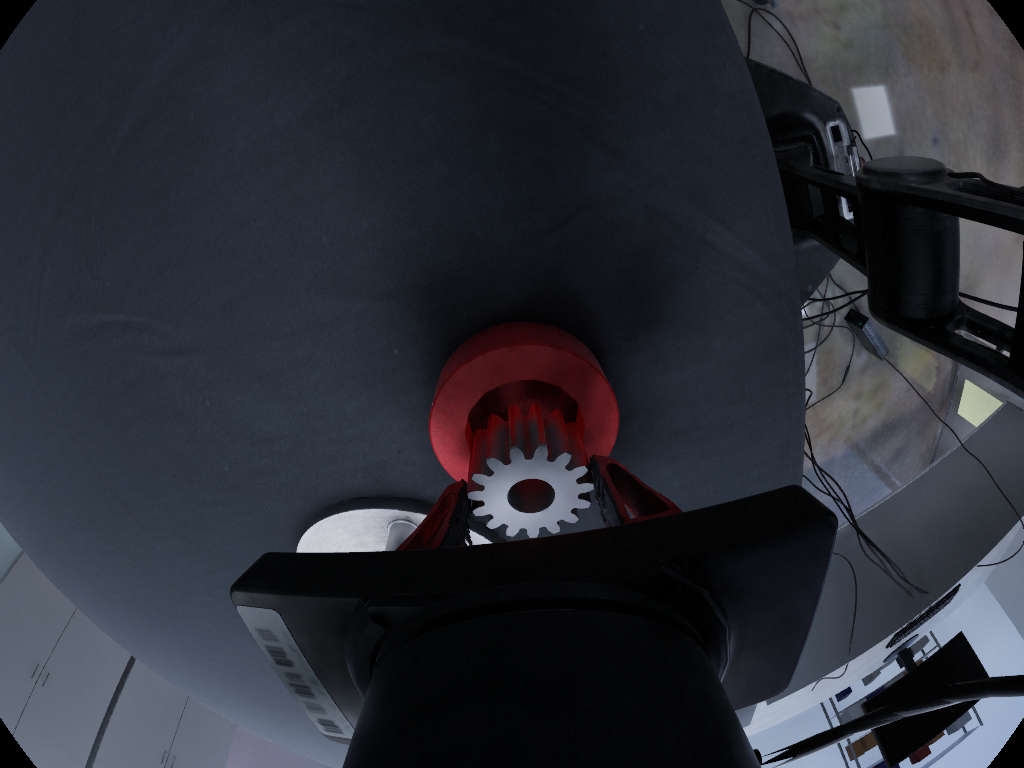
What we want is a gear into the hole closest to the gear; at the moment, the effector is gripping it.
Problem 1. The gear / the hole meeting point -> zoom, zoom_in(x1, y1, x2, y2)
zoom_in(440, 350, 640, 550)
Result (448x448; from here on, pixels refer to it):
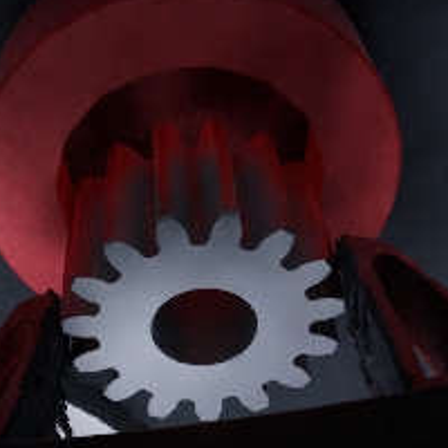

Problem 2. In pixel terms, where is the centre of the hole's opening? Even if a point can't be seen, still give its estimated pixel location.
(191, 186)

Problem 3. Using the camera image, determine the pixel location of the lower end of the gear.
(195, 225)

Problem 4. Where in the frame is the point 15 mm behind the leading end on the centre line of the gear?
(200, 283)

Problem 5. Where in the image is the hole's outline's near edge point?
(177, 66)

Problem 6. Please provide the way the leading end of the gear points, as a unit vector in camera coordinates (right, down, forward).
[-0.02, -0.47, 0.88]

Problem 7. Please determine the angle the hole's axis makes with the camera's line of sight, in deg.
35

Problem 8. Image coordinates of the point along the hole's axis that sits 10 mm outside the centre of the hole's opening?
(195, 222)

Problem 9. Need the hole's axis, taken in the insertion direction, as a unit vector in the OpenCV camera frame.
[-0.04, -0.46, 0.89]

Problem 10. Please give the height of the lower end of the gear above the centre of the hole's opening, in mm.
3.0

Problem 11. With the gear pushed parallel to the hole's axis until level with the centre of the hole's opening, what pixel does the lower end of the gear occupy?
(194, 215)

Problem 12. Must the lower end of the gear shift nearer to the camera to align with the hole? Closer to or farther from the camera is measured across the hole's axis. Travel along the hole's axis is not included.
yes

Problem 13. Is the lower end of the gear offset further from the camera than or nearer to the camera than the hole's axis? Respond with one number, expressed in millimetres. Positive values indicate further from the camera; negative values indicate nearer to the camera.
6.0

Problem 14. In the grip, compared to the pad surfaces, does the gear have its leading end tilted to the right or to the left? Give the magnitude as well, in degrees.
0 degrees

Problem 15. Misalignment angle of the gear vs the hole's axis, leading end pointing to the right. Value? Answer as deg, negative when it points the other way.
1

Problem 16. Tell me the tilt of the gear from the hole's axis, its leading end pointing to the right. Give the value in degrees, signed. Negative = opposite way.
1
